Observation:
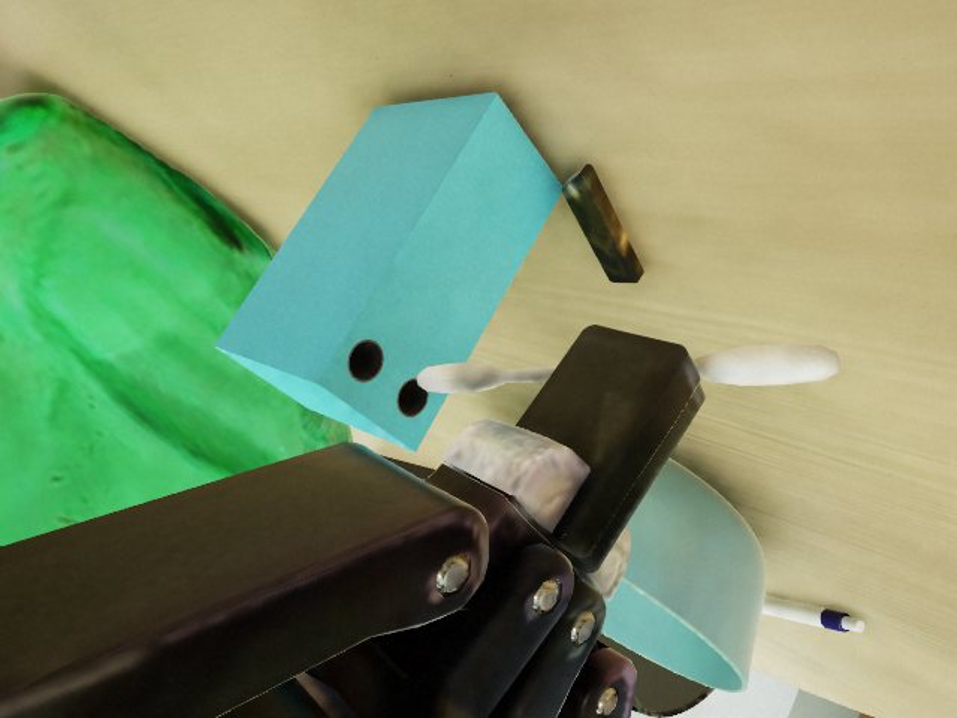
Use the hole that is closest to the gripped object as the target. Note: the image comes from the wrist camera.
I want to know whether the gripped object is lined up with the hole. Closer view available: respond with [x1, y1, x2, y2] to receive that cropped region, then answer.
[240, 280, 570, 610]
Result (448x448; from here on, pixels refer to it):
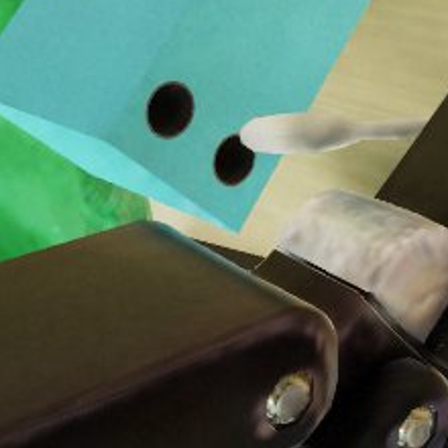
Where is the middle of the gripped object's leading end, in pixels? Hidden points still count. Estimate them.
[244, 135]
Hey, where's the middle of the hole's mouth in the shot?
[170, 110]
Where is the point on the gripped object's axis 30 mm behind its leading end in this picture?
[407, 128]
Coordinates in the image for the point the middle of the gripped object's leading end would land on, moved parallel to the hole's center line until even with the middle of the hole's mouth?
[143, 105]
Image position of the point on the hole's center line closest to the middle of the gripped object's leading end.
[271, 140]
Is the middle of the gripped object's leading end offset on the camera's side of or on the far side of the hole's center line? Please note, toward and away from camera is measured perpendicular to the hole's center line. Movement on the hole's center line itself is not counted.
camera's side
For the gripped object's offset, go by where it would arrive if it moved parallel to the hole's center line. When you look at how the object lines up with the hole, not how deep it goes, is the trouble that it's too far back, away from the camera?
No
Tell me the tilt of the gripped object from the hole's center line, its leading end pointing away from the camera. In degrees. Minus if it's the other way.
-6
